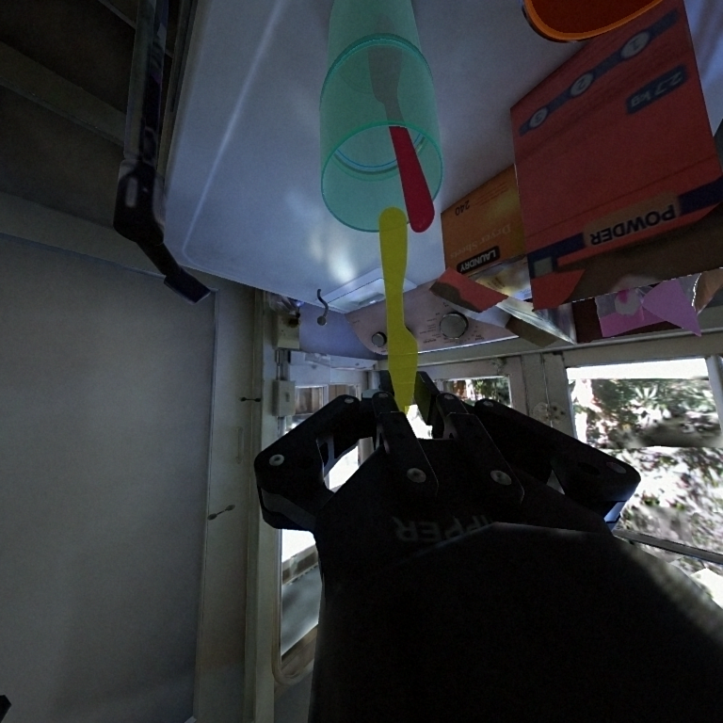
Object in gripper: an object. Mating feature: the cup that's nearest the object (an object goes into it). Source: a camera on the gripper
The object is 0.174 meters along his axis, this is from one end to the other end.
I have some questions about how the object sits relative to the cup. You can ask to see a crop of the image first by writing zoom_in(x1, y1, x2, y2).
zoom_in(230, 50, 500, 320)
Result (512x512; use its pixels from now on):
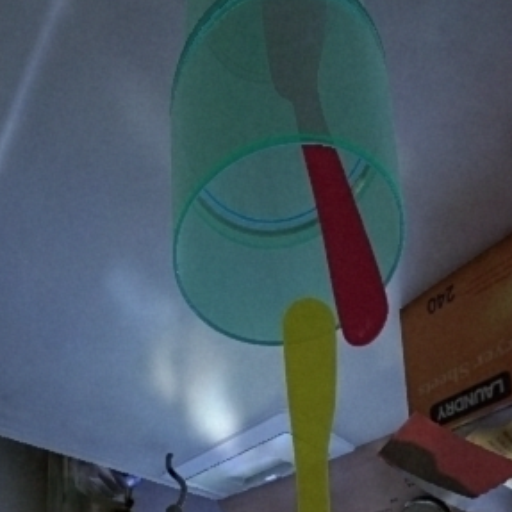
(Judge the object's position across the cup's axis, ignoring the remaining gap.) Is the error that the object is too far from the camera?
Yes
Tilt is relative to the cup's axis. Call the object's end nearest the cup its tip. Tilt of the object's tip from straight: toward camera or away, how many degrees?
Toward, 4.8°
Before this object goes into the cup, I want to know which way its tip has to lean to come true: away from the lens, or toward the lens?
Away from the lens
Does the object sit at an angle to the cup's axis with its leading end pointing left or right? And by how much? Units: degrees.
right, 1.0°
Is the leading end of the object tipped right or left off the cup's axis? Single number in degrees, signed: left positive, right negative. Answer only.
-1.0
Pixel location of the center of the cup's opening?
[286, 268]
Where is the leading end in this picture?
[307, 298]
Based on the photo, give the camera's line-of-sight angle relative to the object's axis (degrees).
53.6°
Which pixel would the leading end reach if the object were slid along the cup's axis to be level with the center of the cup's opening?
[307, 298]
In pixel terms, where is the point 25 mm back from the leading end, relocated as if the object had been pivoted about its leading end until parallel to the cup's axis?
[311, 354]
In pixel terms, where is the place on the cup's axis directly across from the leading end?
[286, 268]
